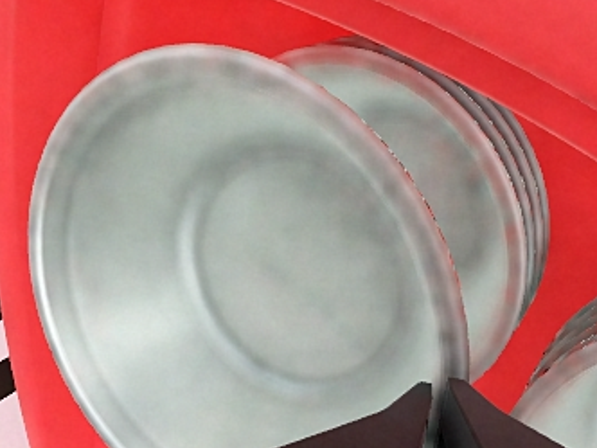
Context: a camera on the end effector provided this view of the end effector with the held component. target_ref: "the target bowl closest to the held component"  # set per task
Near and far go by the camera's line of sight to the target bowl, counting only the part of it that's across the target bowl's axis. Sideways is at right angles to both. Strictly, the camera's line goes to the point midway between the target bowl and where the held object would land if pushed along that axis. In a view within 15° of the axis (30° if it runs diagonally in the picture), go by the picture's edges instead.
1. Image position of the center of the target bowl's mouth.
(334,245)

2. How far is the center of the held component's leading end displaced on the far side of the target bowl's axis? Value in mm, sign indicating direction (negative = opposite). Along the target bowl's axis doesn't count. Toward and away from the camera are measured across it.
-1

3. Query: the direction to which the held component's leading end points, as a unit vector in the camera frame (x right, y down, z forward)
[0.47, -0.35, 0.81]

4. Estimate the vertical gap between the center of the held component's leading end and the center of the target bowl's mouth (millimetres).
28

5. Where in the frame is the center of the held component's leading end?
(292,272)

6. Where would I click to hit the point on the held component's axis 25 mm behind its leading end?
(251,297)

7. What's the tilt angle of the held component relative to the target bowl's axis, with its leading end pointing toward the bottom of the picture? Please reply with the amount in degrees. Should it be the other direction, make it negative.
+1

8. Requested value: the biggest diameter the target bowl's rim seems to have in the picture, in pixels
352

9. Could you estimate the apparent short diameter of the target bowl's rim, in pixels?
276

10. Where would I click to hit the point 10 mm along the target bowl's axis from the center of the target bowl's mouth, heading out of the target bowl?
(319,254)

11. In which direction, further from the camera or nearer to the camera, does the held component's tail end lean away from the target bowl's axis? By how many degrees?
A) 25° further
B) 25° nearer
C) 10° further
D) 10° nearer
D

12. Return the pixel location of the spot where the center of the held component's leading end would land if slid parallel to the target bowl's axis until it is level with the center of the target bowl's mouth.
(336,245)
